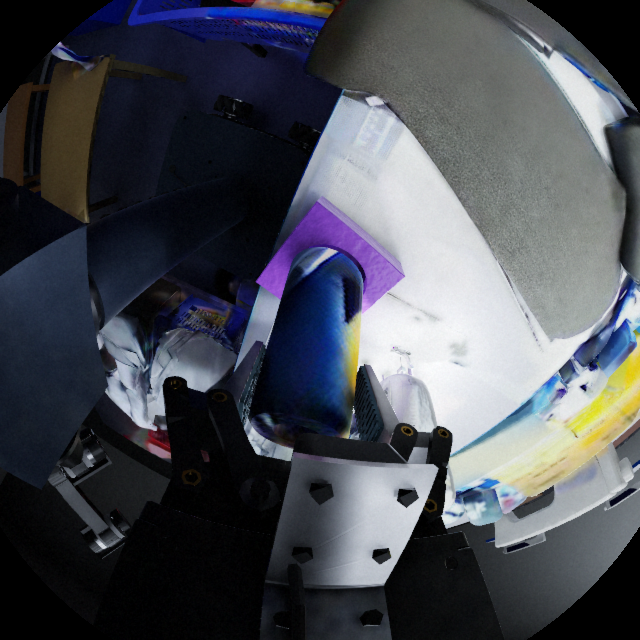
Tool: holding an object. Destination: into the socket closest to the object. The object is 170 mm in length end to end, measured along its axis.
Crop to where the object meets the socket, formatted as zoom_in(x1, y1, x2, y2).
zoom_in(160, 180, 460, 480)
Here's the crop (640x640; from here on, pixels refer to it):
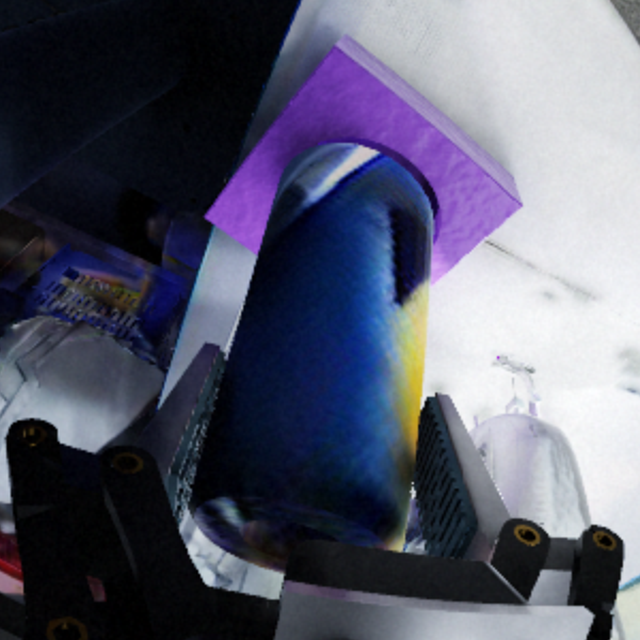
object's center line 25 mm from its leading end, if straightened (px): [350, 230]
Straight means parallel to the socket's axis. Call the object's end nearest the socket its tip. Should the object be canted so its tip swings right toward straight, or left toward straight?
Right
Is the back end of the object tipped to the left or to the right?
right
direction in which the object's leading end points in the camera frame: [0.08, -0.63, 0.77]
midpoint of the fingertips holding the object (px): [321, 398]
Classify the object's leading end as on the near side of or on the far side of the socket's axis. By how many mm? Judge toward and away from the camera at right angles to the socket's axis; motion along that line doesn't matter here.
3.2 mm to the near side
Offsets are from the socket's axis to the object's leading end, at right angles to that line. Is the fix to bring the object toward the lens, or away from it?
Away from the lens, 3.2 mm.
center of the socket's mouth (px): [366, 205]
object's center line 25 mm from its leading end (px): [354, 234]
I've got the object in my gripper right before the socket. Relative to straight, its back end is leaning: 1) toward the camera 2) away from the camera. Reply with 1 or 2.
2
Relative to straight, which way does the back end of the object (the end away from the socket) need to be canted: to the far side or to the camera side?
Camera side
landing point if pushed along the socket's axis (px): [359, 198]
